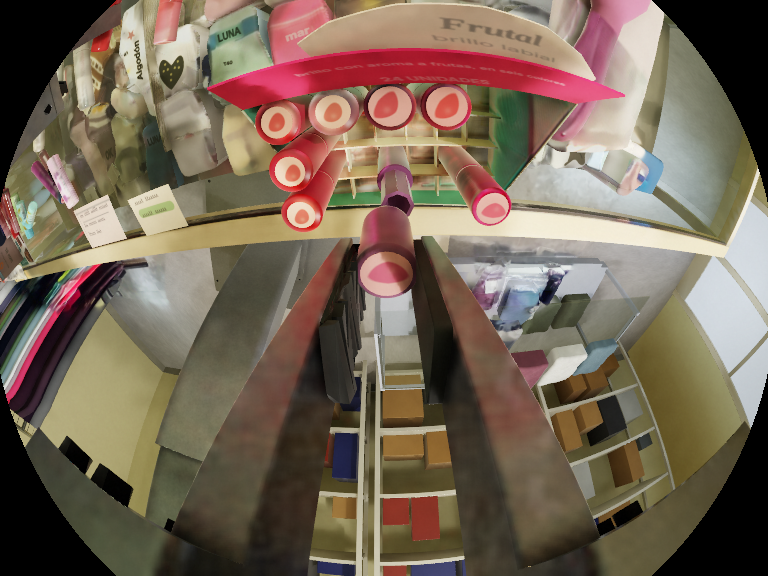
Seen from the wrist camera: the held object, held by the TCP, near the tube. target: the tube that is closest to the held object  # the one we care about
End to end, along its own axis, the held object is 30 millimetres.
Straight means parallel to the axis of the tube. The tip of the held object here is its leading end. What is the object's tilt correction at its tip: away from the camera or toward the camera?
The tip needs 6° toward the camera.

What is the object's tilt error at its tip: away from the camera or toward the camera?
The tip is off by 6° away from the camera.

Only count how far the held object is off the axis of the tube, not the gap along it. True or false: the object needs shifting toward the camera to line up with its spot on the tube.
True

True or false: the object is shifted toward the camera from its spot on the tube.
False

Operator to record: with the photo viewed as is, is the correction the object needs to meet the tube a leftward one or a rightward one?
Rightward

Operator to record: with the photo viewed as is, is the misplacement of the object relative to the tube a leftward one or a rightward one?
Leftward

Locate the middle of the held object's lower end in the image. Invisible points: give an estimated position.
[386, 227]

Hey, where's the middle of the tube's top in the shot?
[397, 206]

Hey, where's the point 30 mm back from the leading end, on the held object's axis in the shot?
[386, 274]

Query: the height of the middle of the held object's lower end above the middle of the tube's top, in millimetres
11.8 mm

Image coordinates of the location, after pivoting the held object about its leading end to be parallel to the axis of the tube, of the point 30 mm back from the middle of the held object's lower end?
[387, 284]

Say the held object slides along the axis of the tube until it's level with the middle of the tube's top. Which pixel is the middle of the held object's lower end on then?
[386, 212]
